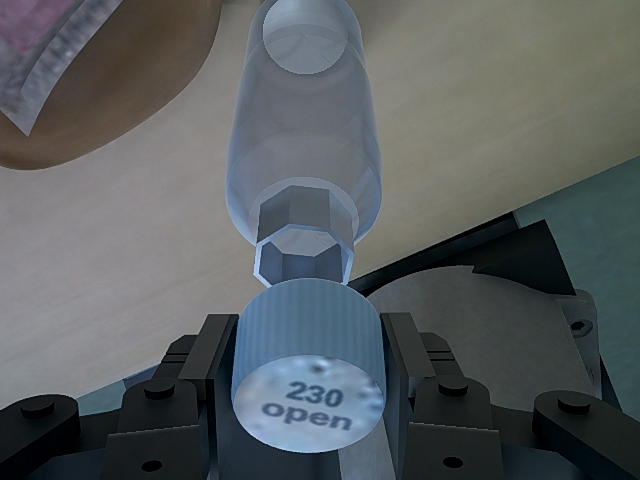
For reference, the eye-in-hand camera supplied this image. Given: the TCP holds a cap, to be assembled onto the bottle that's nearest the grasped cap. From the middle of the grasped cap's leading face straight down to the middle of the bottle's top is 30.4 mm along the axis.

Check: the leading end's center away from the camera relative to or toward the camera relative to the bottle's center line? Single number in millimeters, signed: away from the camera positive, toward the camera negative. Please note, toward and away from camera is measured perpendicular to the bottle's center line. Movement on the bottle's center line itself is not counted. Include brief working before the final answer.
Leading end at [309, 331], bottle at [303, 264]
Gap along the axis ≈ 30.4 mm
Pushed straight on, it lands at [309, 250]
Its miss has a component of 14.4 px toward the camera
Scale that way ≈ 2.83 px/mm
Offset = 14.4 / 2.83 = 5.1 mm
=> -5.1
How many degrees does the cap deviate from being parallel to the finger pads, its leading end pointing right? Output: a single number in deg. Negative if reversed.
0
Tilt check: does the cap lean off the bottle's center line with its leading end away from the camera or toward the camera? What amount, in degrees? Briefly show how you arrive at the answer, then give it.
If it were straight, the cap would be seen about 46° from end-on
It's seen about 45° from end-on
Its rear end leans 46 - 45 = 1° toward the camera, so its leading end points away from the camera
=> away, 1 degree
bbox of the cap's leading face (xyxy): [237, 276, 382, 380]
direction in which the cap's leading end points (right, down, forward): [0.00, -0.60, 0.80]
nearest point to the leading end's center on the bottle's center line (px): [302, 346]
